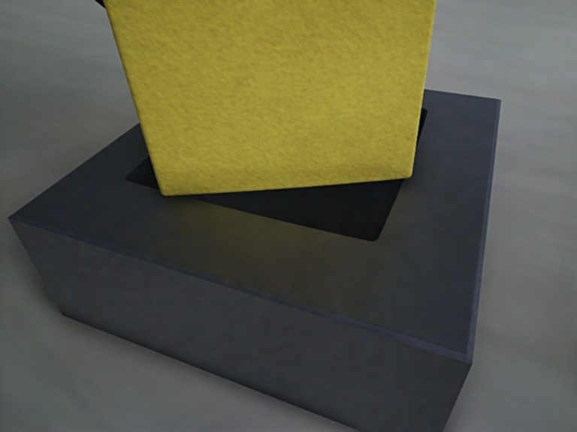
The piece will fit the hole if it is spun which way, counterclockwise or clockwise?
clockwise
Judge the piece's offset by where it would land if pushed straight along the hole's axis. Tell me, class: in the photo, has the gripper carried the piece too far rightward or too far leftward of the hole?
It has carried it too far leftward.
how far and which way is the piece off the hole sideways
2.7 mm left
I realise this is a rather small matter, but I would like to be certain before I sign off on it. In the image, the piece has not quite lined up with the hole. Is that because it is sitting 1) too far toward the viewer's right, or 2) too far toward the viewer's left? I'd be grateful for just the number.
2
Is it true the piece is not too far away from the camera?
No
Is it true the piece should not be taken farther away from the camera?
Yes
